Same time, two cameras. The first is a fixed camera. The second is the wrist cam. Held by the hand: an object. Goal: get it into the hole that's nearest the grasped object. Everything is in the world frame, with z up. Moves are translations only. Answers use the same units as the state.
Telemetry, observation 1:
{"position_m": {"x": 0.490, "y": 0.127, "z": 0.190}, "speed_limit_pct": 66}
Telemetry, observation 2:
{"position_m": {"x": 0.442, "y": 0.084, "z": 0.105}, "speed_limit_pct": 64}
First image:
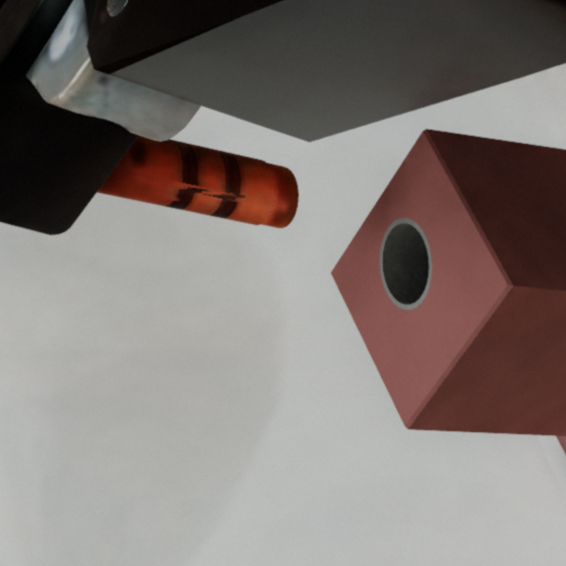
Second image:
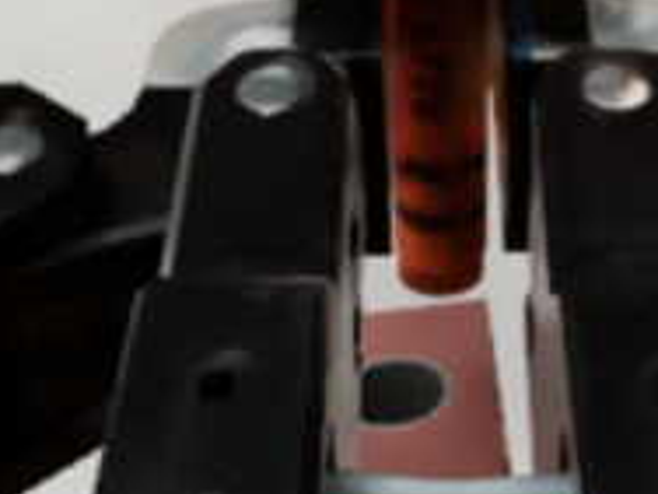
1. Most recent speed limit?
64%
